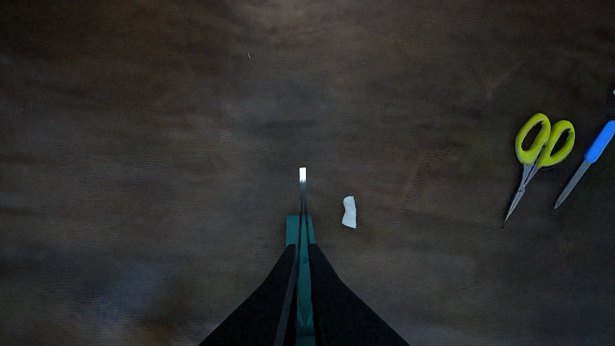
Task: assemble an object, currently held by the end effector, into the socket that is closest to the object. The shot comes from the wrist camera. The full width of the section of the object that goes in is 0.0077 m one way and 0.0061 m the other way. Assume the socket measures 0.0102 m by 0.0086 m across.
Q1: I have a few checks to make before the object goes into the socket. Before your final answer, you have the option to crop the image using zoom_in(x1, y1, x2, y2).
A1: zoom_in(250, 236, 360, 346)
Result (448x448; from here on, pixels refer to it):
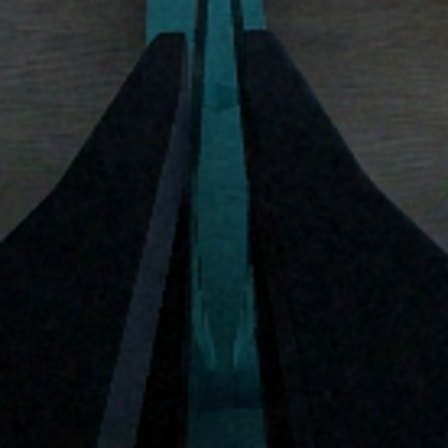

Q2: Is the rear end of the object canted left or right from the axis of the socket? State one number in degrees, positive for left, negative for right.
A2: 0

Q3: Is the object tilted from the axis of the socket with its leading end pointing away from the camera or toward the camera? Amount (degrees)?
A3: away, 7 degrees

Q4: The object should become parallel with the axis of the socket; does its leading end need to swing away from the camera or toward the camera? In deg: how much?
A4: toward, 7 degrees

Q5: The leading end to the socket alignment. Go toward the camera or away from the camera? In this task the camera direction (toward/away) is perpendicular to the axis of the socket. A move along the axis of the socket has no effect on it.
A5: away
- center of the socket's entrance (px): [238, 377]
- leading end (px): [224, 359]
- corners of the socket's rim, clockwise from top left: [196, 350], [276, 345], [283, 406], [198, 411]
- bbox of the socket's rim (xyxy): [196, 345, 283, 411]
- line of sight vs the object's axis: 35 degrees
